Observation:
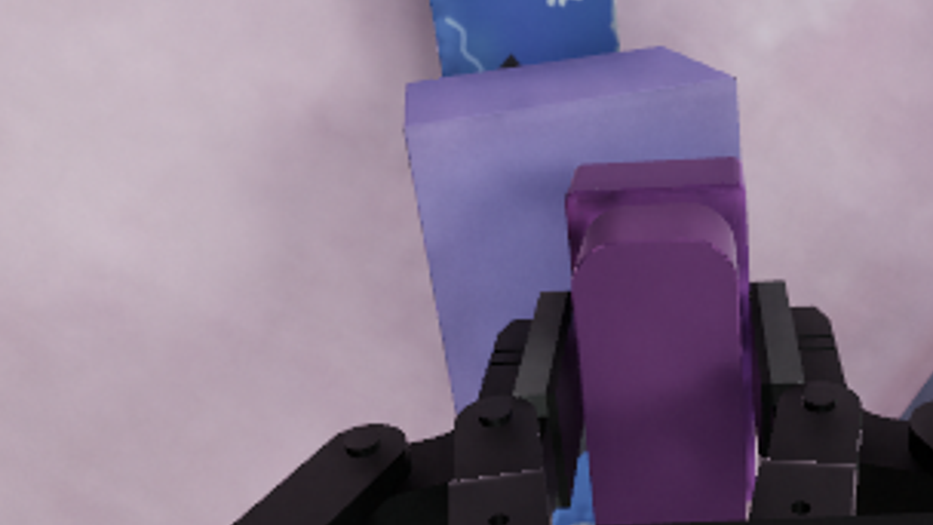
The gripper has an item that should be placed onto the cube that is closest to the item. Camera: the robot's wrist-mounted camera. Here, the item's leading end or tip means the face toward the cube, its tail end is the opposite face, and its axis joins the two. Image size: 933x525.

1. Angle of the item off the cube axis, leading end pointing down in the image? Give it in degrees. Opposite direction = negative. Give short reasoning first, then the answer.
Leading end at (668, 317)
30 mm back along its center line: (663, 386)
If it were straight, that would be at (708, 373)
The difference has a component of 11.4 px down in the image
At about 5.47 px/mm, that's 11.4 / 5.47 = 2.1 mm
Its tail end leans asin(2.1 / 30) = 4° that way, so its leading end points up in the image
Answer: -4

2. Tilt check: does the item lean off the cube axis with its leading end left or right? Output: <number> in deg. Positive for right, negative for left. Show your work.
Leading end at (668, 317)
30 mm back along its center line: (663, 386)
If it were straight, that would be at (708, 373)
The difference has a component of 43.3 px left
At about 5.75 px/mm, that's 43.3 / 5.75 = 7.5 mm
Its tail end leans asin(7.5 / 30) = 14° that way, so its leading end points right
Answer: 14

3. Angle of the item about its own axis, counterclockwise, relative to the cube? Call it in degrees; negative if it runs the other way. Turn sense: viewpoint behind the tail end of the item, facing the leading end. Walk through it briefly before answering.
Across its leading end, its midline runs from (588, 321) to (747, 313)
Matched to the cube, that would run from (589, 323) to (747, 311)
So it's rolled about 2° clockwise
Answer: -2

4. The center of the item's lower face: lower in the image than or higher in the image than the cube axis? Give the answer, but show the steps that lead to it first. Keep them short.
Leading end at (668, 317), cube at (595, 260)
Gap along the axis ≈ 30.2 mm
Pushed straight on, it lands at (636, 273)
Its miss has a component of 15.7 px down in the image
Scale that way ≈ 4.41 px/mm
Offset = 15.7 / 4.41 = 3.6 mm
Answer: Lower
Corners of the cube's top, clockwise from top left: (400, 122), (737, 76), (761, 379), (458, 436)
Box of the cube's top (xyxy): [400, 76, 761, 436]
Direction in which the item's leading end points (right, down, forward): [0.02, -0.39, 0.92]
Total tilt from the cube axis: 15 degrees
